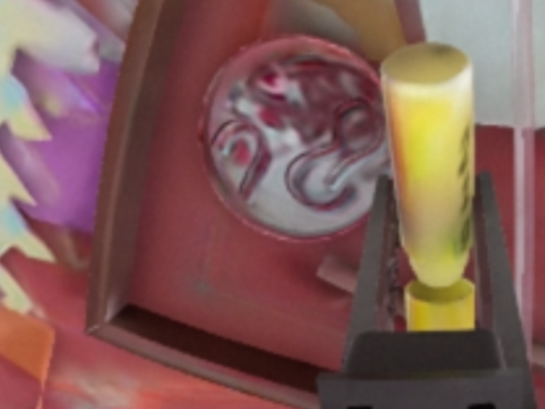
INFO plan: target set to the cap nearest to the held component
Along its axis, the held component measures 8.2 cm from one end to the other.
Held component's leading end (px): (439, 268)
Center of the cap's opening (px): (439, 288)
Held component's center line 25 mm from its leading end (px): (436, 218)
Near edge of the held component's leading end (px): (440, 287)
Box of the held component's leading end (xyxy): [414, 249, 464, 287]
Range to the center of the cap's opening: 20.9 cm
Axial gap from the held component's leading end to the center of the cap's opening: 7.3 mm
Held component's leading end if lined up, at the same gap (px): (439, 270)
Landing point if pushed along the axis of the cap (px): (439, 286)
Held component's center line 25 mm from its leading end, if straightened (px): (437, 200)
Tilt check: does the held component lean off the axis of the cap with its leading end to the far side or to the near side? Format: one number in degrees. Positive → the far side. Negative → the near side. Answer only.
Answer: +26
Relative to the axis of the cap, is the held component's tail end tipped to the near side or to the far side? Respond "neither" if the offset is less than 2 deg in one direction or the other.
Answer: Near side
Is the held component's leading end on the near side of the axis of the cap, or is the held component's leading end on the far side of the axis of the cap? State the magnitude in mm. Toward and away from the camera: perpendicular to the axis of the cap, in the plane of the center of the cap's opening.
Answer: Far side, 1.7 mm
